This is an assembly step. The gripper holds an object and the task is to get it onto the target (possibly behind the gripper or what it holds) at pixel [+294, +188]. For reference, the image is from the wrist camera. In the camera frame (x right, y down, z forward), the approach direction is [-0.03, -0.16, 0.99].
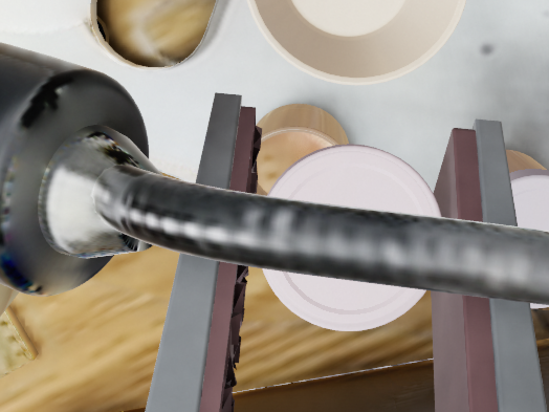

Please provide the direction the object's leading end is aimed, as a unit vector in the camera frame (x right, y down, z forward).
[-0.05, 0.00, 1.00]
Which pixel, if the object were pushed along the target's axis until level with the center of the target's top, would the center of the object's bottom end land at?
(339, 172)
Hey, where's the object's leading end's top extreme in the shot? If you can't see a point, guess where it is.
(347, 143)
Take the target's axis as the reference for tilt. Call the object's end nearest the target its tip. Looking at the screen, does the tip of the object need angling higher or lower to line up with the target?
Higher
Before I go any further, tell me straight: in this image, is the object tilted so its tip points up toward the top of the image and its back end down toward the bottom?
No
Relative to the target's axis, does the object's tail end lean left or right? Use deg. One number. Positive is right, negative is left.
1
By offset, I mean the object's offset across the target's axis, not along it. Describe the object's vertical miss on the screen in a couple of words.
Too far up
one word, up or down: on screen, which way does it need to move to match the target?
down
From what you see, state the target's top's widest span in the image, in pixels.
128 px
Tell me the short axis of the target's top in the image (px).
122 px
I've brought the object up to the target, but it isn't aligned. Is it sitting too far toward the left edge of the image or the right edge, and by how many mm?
The right edge, 8 mm
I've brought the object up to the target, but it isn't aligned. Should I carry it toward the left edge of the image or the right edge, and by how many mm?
The left edge, 8 mm
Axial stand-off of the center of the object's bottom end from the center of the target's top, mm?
Unclear from nearly end-on: about 29 to 46 mm. A side view would settle it.
